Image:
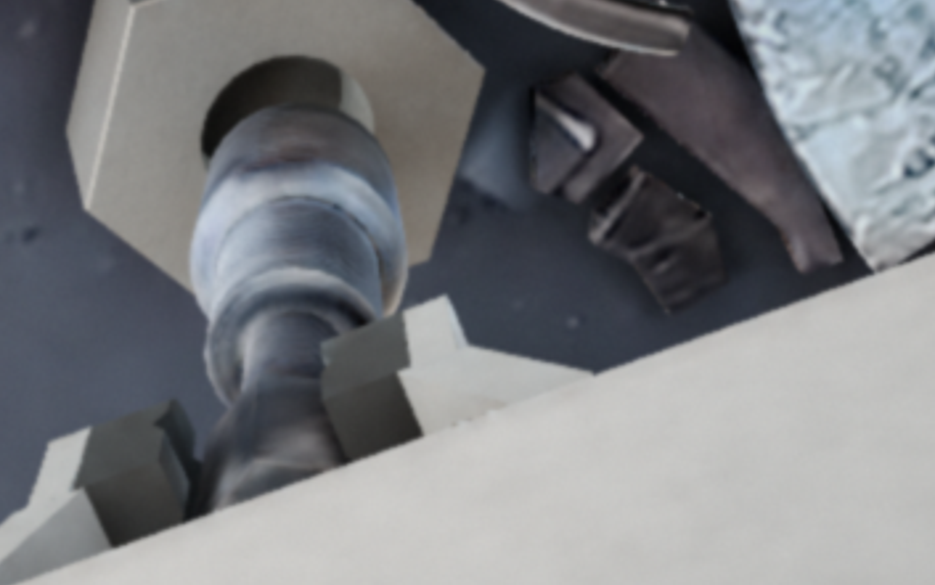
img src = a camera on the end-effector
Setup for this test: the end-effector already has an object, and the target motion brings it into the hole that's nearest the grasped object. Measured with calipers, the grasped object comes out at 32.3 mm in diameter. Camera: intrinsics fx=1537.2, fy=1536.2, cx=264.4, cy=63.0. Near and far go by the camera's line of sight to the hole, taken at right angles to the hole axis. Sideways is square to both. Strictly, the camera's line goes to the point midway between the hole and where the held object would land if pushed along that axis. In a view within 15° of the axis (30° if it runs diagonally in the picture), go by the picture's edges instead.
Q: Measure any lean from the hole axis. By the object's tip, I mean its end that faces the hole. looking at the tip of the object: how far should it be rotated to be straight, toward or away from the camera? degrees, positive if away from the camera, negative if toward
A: -10.8°

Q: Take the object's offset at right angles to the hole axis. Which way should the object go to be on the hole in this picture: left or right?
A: right

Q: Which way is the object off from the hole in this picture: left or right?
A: left

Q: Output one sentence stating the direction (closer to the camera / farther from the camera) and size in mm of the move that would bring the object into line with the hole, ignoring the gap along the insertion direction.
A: Move it 2 mm farther from the camera.

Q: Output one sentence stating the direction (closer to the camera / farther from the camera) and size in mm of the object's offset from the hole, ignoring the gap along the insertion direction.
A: The object is 2 mm closer to the camera.

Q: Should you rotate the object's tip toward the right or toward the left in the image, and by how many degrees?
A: Toward the left, 9.5°

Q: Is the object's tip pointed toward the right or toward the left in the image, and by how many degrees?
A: Toward the right, 9.5°
